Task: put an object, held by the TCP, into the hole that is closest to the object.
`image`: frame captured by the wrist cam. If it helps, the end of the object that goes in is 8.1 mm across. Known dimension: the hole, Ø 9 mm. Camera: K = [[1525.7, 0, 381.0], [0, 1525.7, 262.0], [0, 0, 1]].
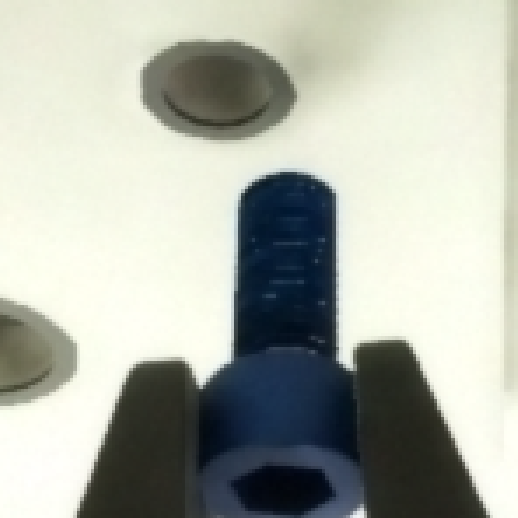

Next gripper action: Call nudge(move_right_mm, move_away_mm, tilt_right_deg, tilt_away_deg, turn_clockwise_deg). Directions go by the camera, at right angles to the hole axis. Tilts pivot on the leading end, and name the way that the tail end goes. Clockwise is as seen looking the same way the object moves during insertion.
nudge(-6.2, -3.3, 0, 5, 0)
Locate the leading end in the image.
[287, 200]
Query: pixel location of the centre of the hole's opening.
[217, 92]
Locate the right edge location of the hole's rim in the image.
[272, 94]
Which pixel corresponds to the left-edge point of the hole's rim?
[162, 89]
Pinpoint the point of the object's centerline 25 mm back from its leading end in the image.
[283, 455]
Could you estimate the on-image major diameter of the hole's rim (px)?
110 px
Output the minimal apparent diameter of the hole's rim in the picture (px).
73 px
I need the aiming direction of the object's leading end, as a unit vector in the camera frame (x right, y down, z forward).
[-0.03, -0.76, 0.65]
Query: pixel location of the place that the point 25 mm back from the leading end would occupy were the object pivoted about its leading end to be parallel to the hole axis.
[283, 469]
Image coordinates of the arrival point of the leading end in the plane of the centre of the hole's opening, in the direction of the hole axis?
[289, 121]
